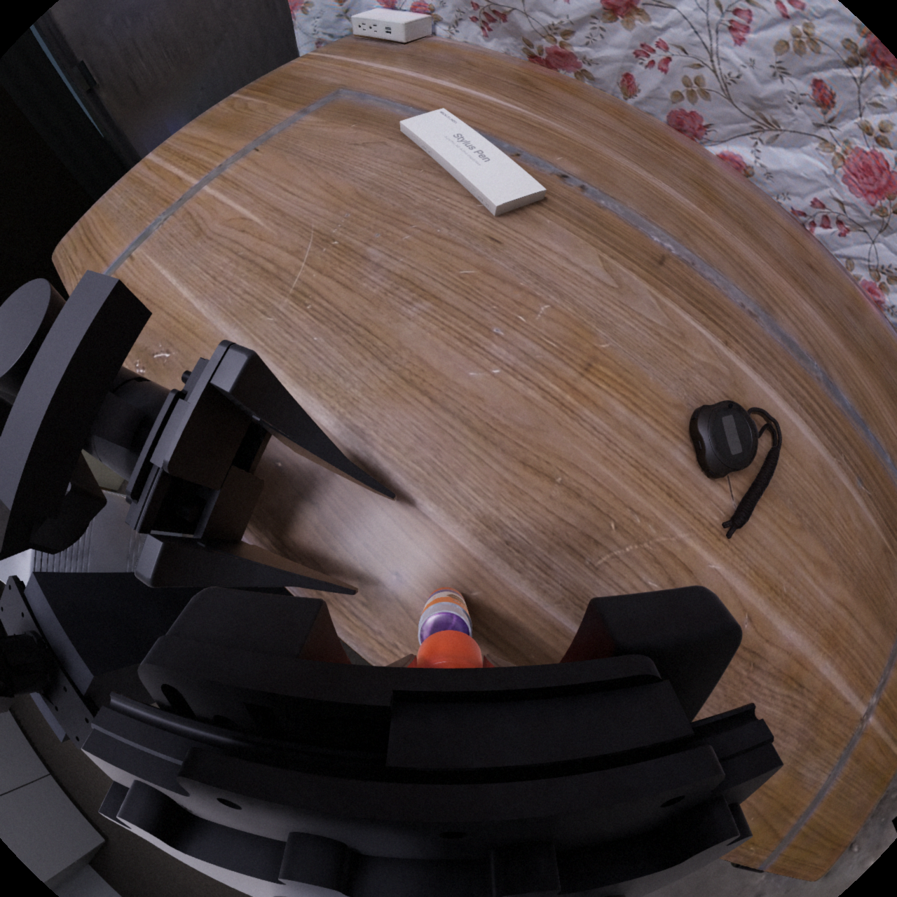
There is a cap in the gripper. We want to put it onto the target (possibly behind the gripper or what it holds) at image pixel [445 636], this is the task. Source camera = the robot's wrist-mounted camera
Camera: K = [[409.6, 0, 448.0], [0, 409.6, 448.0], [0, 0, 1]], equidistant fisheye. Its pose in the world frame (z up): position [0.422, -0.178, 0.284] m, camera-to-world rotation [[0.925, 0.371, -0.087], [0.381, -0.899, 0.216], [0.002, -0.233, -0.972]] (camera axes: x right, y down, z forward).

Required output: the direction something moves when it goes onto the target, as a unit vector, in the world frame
[0.00, 0.00, -1.00]

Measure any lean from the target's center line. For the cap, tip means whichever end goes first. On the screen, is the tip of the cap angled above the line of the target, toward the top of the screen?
Yes

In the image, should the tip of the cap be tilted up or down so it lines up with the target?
down

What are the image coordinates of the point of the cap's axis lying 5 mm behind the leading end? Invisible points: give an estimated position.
(449,663)

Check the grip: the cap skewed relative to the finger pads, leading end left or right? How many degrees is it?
0 deg

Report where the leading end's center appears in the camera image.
(449,657)

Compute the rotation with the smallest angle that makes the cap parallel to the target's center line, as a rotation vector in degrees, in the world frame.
[-12, -5, 0]

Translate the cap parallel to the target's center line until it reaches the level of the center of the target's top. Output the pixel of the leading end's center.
(449,650)

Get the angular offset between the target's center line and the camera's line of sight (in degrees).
13

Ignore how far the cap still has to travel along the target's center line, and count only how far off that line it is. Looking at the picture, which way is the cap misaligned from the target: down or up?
Down

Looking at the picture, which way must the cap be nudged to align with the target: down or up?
Up

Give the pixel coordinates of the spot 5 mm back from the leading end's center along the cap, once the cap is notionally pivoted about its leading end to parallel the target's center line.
(449,660)

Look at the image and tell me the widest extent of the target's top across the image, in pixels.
54

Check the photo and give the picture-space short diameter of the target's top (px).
51

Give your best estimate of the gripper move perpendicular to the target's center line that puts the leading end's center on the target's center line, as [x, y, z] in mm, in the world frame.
[-4.4, 5.5, 0.0]

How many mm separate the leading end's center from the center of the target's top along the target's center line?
Unclear when looking along the axis: about 2 to 22 mm. A side view would help.

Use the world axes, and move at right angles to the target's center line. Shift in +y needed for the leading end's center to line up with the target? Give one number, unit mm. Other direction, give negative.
5.5

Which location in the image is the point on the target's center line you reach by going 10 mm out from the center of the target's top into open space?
(444,641)

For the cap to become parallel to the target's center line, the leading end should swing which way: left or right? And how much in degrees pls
0 deg

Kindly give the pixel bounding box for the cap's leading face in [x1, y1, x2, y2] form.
[417, 629, 481, 683]
